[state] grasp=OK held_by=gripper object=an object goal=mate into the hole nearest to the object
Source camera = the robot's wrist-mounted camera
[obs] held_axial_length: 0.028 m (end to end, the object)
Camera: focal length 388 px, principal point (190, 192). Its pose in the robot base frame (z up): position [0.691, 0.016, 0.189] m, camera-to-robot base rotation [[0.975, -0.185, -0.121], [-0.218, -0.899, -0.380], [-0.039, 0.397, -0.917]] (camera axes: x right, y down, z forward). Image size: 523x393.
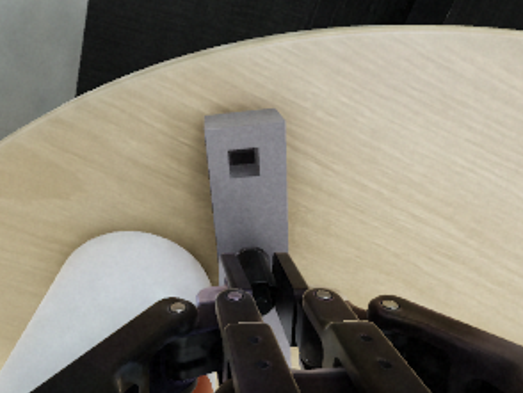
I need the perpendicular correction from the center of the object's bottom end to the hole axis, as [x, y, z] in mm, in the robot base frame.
[0.4, -4.0, 0.0]
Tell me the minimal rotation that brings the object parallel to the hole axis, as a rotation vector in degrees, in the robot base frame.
[-7, -2, 0]
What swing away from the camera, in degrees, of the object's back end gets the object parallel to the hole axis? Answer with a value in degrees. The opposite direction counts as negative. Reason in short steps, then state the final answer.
Leading end at (249, 262)
20 mm back along its center line: (256, 294)
If it were straight, that would be at (254, 289)
The difference has a component of 4.7 px farther from the camera
At about 1.97 px/mm, that's 4.7 / 1.97 = 2.4 mm
Its back end leans asin(2.4 / 20) = 7° that way, so its leading end points closer to the camera
So: -7
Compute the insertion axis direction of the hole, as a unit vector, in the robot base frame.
[0.00, 0.00, -1.00]
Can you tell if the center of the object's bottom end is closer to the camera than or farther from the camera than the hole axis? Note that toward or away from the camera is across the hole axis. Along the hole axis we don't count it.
closer
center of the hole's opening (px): (250, 263)
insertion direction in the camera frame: [0.04, -0.40, 0.92]
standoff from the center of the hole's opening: 5.2 mm
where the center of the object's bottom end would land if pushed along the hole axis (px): (248, 256)
